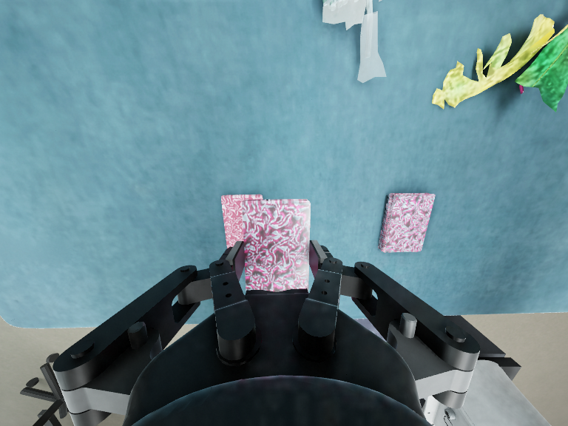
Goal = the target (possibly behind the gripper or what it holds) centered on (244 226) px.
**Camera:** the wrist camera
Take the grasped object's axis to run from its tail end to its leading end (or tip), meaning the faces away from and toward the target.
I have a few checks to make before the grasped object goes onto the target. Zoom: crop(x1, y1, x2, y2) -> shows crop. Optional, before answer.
crop(190, 140, 370, 320)
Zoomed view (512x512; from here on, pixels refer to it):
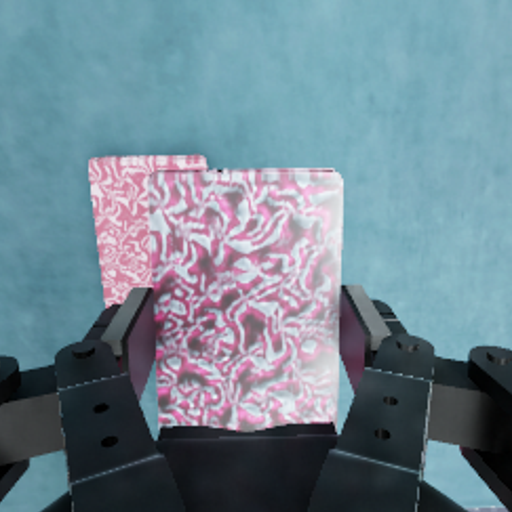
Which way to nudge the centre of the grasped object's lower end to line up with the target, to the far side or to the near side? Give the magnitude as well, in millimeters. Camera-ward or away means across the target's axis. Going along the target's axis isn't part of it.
30.0 mm to the far side
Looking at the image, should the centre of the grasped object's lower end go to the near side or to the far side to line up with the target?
Far side
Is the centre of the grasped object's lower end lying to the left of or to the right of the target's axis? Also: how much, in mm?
41.9 mm right
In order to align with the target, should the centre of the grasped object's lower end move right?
No
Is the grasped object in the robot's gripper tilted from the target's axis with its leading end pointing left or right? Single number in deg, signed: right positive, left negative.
2
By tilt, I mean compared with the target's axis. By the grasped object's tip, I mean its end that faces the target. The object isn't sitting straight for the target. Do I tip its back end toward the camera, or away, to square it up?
Away
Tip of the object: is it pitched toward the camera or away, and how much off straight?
Away, 7°
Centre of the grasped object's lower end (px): [246, 309]
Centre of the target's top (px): [154, 245]
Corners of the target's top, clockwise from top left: [85, 160], [206, 158], [214, 320], [106, 323]
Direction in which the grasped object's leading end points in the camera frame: [-0.04, -0.17, 0.99]
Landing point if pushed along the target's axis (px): [248, 214]
